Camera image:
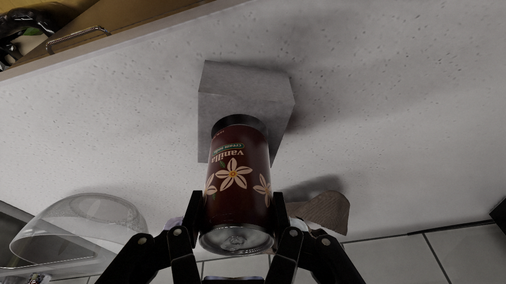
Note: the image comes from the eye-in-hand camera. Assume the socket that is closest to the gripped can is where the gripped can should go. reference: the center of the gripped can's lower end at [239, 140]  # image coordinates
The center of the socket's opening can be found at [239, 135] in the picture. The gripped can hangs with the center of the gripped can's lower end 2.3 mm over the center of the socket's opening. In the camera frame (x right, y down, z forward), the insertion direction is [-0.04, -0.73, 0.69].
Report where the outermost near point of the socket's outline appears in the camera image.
[239, 113]
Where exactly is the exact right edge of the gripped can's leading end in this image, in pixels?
[262, 140]
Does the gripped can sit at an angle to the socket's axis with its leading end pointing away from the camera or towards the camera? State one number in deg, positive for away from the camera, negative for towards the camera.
1
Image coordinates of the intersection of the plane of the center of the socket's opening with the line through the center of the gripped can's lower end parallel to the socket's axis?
[239, 138]
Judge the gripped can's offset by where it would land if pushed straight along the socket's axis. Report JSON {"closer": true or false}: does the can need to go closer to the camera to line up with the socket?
{"closer": true}
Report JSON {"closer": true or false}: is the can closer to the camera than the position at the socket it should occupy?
{"closer": false}
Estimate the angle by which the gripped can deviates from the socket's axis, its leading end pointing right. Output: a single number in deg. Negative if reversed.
1
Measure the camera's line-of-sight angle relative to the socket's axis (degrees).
45
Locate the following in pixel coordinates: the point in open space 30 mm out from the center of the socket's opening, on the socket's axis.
[239, 158]
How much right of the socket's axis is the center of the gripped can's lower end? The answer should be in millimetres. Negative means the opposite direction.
0.1
